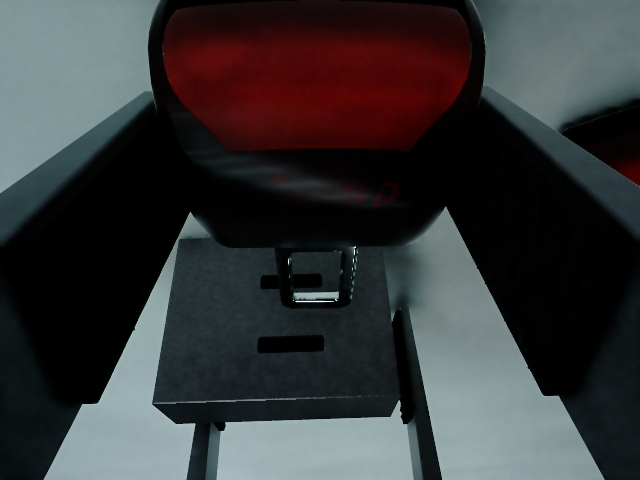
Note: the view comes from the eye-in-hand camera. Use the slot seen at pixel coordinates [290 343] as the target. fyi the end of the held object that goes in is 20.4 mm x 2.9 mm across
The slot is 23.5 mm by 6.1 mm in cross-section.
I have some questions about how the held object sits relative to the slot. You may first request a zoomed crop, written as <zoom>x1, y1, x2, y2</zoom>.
<zoom>140, 70, 460, 390</zoom>
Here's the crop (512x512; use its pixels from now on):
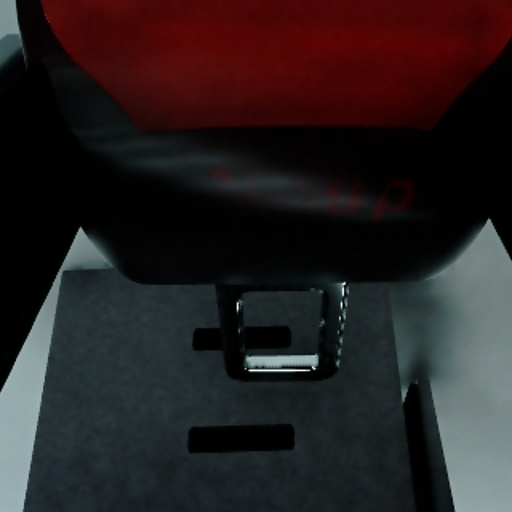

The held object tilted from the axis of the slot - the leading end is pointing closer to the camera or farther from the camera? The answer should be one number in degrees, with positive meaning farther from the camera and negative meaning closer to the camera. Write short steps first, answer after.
If it were straight, the held object would be seen about 25° from end-on
It's seen about 29° from end-on
Its rear end leans 29 - 25 = 4° farther from the camera, so its leading end points closer to the camera
Answer: -4

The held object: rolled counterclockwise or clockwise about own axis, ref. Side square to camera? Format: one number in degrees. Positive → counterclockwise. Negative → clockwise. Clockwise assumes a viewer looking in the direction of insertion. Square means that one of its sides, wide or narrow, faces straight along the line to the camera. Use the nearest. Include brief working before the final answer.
Across its leading end, its midline runs from [232, 376] to [331, 375]
Square to the camera, that would run from [232, 375] to [331, 376]
So it's rolled about 1° counterclockwise
Answer: 1

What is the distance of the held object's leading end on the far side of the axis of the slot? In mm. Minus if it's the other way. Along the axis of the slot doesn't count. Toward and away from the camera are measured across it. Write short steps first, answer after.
Leading end at [281, 376], slot at [241, 438]
Gap along the axis ≈ 32.6 mm
Pushed straight in, it lands at [284, 440]
Its miss has a component of 6.9 px closer to the camera
Scale that way ≈ 4.33 px/mm
Offset = 6.9 / 4.33 = 1.6 mm
Answer: -1.6
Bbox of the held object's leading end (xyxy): [232, 368, 331, 383]
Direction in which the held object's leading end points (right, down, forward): [-0.01, 0.61, 0.79]
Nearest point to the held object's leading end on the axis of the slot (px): [230, 374]
